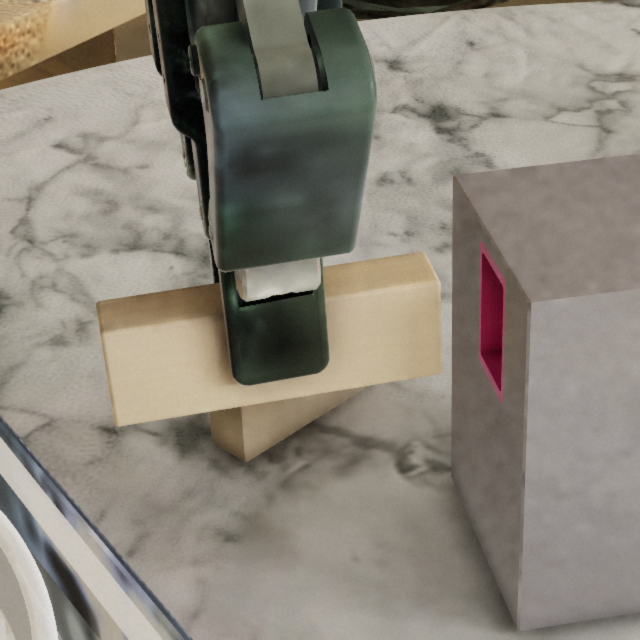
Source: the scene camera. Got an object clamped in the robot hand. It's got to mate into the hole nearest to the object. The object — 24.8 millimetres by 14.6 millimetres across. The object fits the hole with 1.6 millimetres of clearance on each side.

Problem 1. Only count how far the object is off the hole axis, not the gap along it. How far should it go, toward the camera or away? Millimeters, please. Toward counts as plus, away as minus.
-4 mm

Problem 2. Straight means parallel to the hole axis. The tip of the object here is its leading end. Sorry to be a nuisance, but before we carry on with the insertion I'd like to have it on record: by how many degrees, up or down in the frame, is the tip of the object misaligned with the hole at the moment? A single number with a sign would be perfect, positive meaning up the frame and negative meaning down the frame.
+2°

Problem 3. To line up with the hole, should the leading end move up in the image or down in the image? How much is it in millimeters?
4 mm down

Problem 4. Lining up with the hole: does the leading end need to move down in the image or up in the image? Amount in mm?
4 mm down

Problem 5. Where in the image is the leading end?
(434, 312)

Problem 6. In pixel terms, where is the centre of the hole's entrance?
(491, 321)

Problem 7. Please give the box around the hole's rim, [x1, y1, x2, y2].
[480, 250, 503, 393]

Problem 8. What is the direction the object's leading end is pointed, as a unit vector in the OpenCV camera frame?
[0.98, -0.15, 0.13]

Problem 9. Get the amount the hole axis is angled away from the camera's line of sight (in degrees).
76

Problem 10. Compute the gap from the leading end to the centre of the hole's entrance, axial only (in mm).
14

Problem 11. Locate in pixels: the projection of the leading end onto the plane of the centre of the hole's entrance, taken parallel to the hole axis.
(493, 304)

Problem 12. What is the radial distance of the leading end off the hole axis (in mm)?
5
